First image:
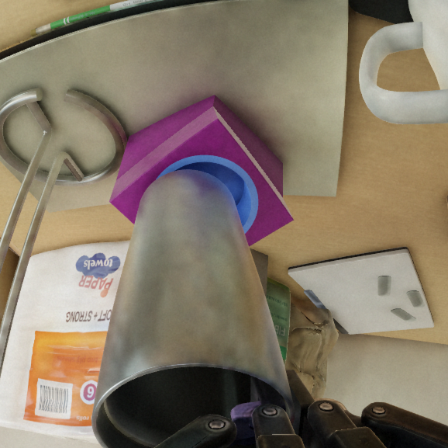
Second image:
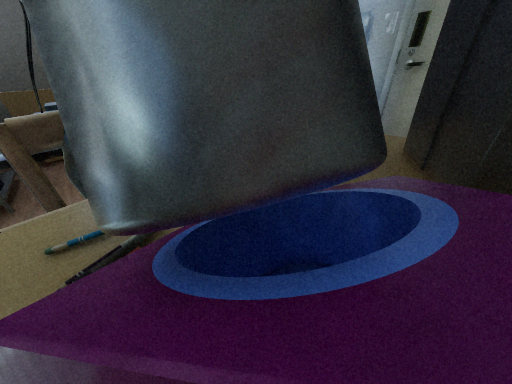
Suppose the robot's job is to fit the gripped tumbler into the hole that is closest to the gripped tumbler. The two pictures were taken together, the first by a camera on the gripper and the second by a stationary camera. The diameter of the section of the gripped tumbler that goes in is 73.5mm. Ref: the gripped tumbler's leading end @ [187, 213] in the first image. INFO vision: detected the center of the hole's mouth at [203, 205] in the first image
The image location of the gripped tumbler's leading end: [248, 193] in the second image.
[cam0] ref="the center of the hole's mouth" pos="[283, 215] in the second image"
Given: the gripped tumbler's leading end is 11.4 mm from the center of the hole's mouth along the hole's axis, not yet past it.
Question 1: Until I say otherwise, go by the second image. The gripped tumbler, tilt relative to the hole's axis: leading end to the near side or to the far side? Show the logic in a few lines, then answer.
Leading end at [248, 193]
50 mm back along its center line: [206, 30]
If it were straight, that would be at [210, 25]
The difference has a component of 4.2 px to the far side
At about 2.84 px/mm, that's 4.2 / 2.84 = 1.5 mm
Its back end leans asin(1.5 / 50) = 2° that way, so its leading end points to the near side
Answer: Near side

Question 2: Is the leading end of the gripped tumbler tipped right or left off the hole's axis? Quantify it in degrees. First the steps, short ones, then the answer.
Leading end at [248, 193]
50 mm back along its center line: [206, 30]
If it were straight, that would be at [210, 25]
The difference has a component of 5.3 px left
At about 3.41 px/mm, that's 5.3 / 3.41 = 1.6 mm
Its back end leans asin(1.6 / 50) = 2° that way, so its leading end points right
Answer: 2 degrees right

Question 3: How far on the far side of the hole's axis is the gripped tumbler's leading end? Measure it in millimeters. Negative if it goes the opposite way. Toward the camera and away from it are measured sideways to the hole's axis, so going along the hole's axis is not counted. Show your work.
The second image: leading end at [248, 193], hole at [283, 215]
The first image: leading end at [187, 213], hole at [203, 205]
Let g be the gap along the axis, d the offset away from the second image's camera, and s the offset to the right in the second image
s ≈ -10.0 mm
In the second image it looks 8.8 mm out along the axis: 0.97 g + 0.25 d + 0.02 s = 8.8
In the first image it looks 4.3 mm out along the axis: 0.45 g - 0.66 d + 0.61 s = 4.3
Solving: g = 11.3 mm, d = -8.0 mm
Answer: -8.0
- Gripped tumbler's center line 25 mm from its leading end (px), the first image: [187, 228]
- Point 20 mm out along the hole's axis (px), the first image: [205, 217]
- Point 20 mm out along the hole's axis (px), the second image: [272, 161]
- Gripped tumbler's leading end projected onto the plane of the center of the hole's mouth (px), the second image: [256, 228]
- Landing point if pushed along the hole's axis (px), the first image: [187, 206]

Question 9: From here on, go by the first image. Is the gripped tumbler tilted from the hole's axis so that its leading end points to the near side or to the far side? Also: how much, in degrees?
2 degrees to the far side

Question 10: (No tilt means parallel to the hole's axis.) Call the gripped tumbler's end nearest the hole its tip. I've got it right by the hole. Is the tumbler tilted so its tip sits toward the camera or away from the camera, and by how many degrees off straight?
Tip away from the camera, 2°
